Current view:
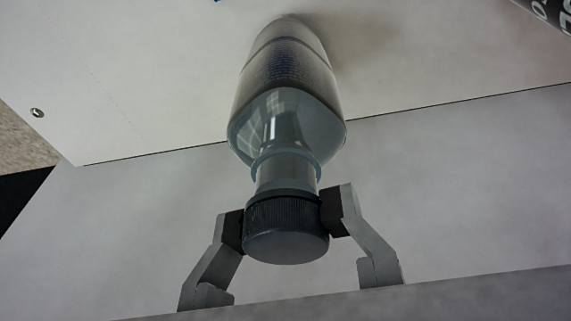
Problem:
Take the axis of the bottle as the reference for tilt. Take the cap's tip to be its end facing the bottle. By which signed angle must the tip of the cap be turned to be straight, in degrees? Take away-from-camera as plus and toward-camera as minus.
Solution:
+4°
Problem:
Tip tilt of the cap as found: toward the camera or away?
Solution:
As found, the tip is tilted 4° toward the camera.
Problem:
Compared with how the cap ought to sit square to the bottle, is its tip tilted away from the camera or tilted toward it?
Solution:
Toward it
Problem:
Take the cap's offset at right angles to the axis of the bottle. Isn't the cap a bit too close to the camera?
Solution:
Yes
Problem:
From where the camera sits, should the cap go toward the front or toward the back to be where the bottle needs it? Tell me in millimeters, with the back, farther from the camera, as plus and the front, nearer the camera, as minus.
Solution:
+5.1 mm
